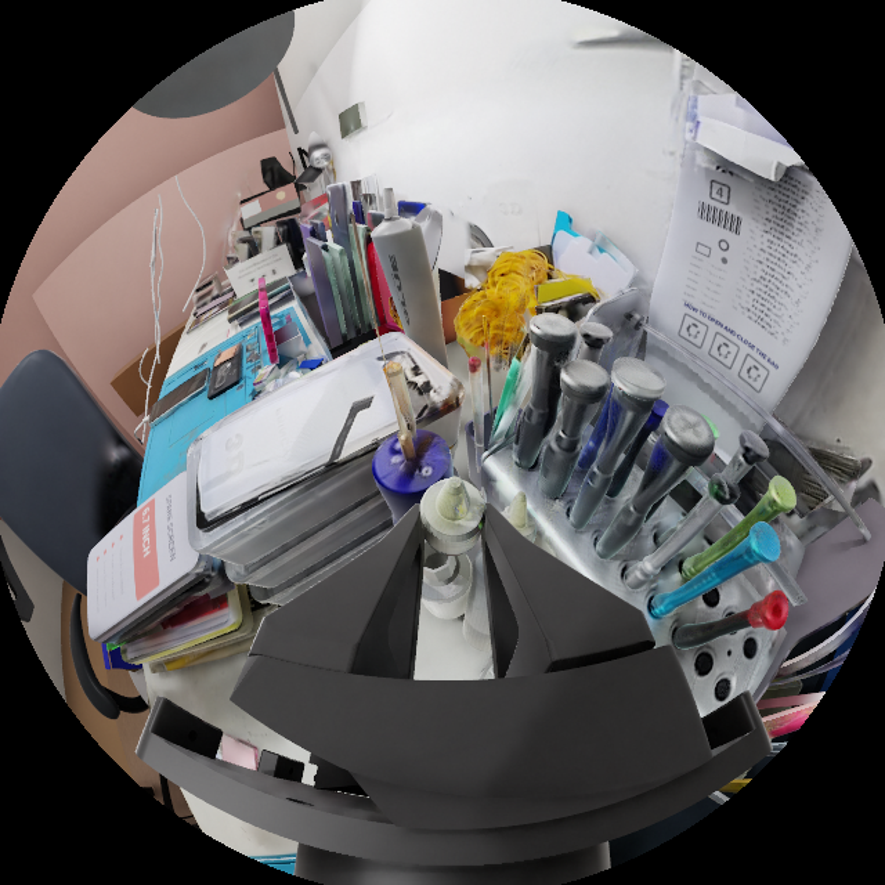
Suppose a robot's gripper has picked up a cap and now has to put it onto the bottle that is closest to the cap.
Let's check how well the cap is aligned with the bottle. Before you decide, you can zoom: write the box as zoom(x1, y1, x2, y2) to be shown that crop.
zoom(390, 460, 540, 610)
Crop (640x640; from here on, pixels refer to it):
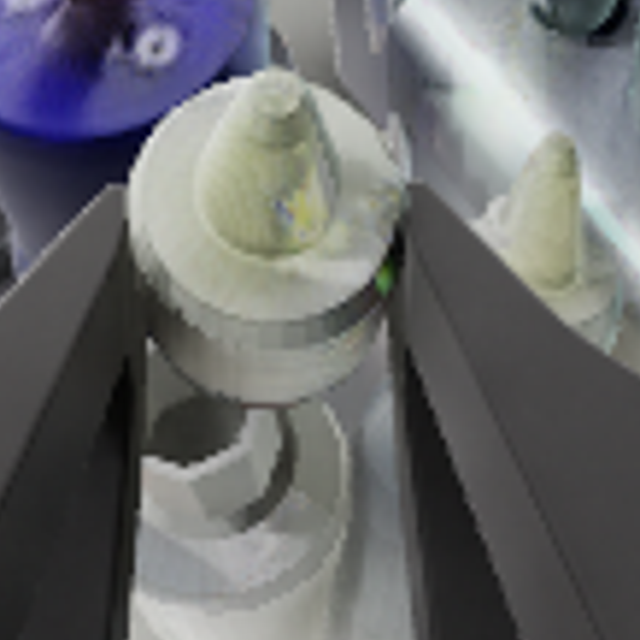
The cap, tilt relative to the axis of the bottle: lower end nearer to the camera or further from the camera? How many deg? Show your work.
Lower end at [261, 290]
30 mm back along its center line: [264, 146]
If it were straight, that would be at [221, 124]
The difference has a component of 33.0 px nearer to the camera
At about 12.1 px/mm, that's 33.0 / 12.1 = 2.7 mm
Its rear end leans asin(2.7 / 30) = 5° that way, so its lower end points further from the camera
Answer: Further, 5°
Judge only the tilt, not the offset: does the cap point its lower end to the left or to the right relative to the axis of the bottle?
Left
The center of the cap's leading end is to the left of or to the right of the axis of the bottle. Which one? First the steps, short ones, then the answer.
Lower end at [261, 290], bottle at [183, 401]
Gap along the axis ≈ 25.3 mm
Pushed straight on, it lands at [283, 382]
Its miss has a component of 100.9 px to the right
Scale that way ≈ 9.28 px/mm
Offset = 100.9 / 9.28 = 10.9 mm
Answer: Right
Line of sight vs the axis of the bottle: 21°
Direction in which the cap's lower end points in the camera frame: [0.02, 0.58, 0.81]
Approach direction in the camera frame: [0.12, 0.63, 0.77]
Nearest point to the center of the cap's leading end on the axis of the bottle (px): [143, 313]
